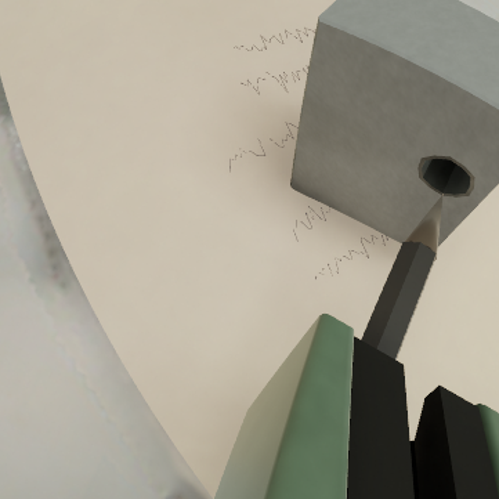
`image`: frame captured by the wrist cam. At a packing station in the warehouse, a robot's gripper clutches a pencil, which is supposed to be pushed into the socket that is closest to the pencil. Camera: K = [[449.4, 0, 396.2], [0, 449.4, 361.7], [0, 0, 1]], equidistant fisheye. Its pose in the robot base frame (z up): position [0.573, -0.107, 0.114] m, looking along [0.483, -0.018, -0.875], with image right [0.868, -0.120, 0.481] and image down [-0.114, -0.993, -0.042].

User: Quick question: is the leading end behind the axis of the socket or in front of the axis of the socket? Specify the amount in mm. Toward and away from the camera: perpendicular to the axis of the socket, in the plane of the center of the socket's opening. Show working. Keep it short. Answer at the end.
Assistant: Leading end at x=443, y=194, socket at x=445, y=177
Gap along the axis ≈ 3.0 mm
Pushed straight in, it lands at x=448, y=183
Its miss has a component of 4.9 px away from the viewer
Scale that way ≈ 3.06 px/mm
Offset = 4.9 / 3.06 = 1.6 mm
Final answer: behind, 1.6 mm

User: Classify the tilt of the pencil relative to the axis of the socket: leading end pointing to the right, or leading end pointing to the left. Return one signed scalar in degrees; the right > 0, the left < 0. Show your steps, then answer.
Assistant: Leading end at x=443, y=194
30 mm back along its center line: x=389, y=324
If it were straight, that would be at x=382, y=325
The difference has a component of 6.1 px to the right
At about 5.97 px/mm, that's 6.1 / 5.97 = 1.0 mm
Its back end leans asin(1.0 / 30) = 2° that way, so its leading end points to the left
Final answer: -2

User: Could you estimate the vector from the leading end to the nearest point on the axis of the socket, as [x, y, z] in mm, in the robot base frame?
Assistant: [-1.2, 0.8, 1.2]

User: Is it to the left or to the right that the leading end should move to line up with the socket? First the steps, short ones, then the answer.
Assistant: Leading end at x=443, y=194, socket at x=445, y=177
Gap along the axis ≈ 3.0 mm
Pushed straight in, it lands at x=448, y=183
Its miss has a component of 4.6 px to the right
Scale that way ≈ 5.06 px/mm
Offset = 4.6 / 5.06 = 0.9 mm
Final answer: left

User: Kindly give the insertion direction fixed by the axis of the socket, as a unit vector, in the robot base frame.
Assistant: [0.56, 0.83, 0.00]

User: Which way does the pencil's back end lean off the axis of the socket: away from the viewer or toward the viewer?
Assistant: toward
